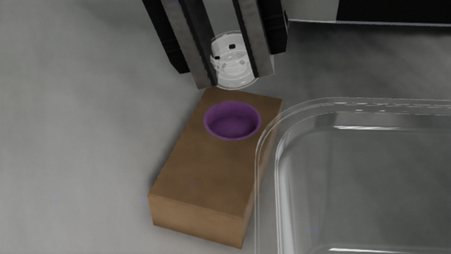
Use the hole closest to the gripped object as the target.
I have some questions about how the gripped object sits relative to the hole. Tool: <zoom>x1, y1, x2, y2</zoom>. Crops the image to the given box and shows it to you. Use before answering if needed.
<zoom>150, 10, 300, 160</zoom>
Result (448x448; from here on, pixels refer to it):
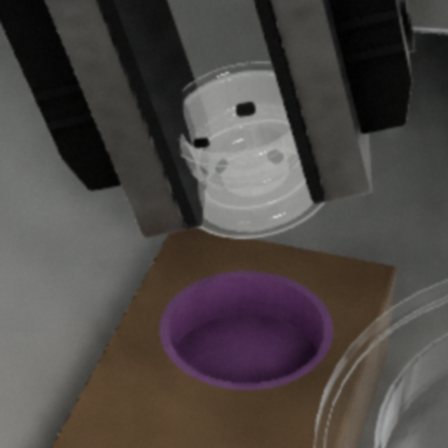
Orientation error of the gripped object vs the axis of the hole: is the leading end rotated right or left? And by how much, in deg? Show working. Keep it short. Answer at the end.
Leading end at (259, 188)
10 mm back along its center line: (243, 122)
If it were straight, that would be at (260, 118)
The difference has a component of 16.8 px left
At about 8.71 px/mm, that's 16.8 / 8.71 = 1.9 mm
Its back end leans asin(1.9 / 10) = 11° that way, so its leading end points right
Final answer: 11° right
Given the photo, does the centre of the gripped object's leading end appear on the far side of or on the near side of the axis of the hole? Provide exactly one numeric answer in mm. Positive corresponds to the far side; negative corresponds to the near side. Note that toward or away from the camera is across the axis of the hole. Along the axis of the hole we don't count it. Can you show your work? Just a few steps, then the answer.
Leading end at (259, 188), hole at (246, 327)
Gap along the axis ≈ 25.9 mm
Pushed straight in, it lands at (256, 345)
Its miss has a component of 17.6 px to the near side
Scale that way ≈ 5.08 px/mm
Offset = 17.6 / 5.08 = 3.5 mm
Final answer: -3.5
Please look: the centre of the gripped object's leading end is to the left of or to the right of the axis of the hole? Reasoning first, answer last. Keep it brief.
Leading end at (259, 188), hole at (246, 327)
Gap along the axis ≈ 25.9 mm
Pushed straight in, it lands at (256, 345)
Its miss has a component of 10.6 px right
Scale that way ≈ 7.38 px/mm
Offset = 10.6 / 7.38 = 1.4 mm
Final answer: Right
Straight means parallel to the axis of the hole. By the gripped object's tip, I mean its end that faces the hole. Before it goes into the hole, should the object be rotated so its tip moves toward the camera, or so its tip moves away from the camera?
It should be rotated so its tip moves toward the camera.
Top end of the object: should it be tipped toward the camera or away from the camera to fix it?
away
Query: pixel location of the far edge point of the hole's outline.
(247, 276)
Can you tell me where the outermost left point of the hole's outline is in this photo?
(168, 326)
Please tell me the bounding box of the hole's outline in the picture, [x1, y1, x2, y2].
[168, 276, 323, 383]
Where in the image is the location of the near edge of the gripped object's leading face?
(259, 243)
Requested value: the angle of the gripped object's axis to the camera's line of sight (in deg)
51
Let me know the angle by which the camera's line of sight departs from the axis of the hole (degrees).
47
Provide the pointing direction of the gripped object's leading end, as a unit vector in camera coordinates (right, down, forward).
[0.20, 0.67, 0.71]
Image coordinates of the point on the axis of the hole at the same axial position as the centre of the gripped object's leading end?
(247, 171)
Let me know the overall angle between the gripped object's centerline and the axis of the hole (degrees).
12
